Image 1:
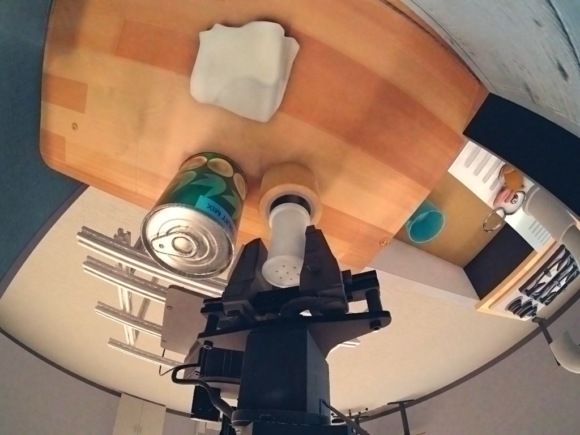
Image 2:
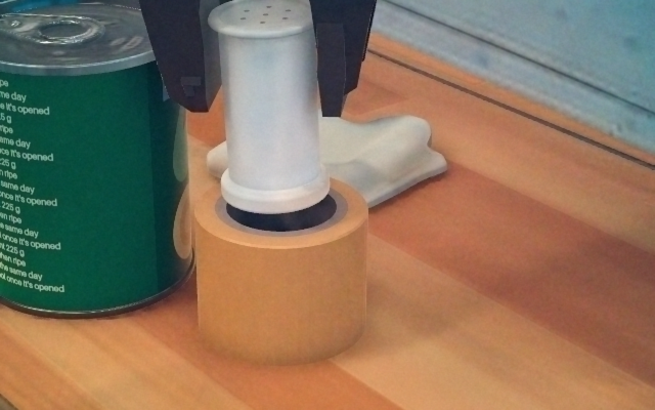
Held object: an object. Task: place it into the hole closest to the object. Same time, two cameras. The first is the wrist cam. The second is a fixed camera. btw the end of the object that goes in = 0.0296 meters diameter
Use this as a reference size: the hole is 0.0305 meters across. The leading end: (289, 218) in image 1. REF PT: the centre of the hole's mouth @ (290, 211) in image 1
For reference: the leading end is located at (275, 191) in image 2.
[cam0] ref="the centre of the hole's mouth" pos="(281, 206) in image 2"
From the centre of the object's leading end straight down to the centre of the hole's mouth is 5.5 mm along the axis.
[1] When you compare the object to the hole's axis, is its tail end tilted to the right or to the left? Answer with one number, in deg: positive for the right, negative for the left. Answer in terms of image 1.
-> -2
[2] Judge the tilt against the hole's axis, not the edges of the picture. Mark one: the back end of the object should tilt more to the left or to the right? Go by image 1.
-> right
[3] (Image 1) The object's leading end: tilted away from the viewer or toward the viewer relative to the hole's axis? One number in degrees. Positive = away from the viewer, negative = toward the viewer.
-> -1
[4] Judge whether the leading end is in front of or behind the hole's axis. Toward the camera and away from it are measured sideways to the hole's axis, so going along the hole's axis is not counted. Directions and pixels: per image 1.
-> behind
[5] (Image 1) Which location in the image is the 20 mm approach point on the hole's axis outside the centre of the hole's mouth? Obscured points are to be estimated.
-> (290, 229)
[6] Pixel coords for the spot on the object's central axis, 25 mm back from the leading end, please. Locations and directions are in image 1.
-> (288, 242)
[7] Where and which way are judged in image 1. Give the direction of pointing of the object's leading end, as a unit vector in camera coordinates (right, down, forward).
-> [0.02, -0.62, 0.79]
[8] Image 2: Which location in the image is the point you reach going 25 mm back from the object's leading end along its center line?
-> (271, 106)
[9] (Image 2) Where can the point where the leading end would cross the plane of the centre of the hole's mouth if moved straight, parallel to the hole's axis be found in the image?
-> (276, 209)
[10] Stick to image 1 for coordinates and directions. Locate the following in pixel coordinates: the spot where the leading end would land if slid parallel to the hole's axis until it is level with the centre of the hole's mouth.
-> (289, 214)
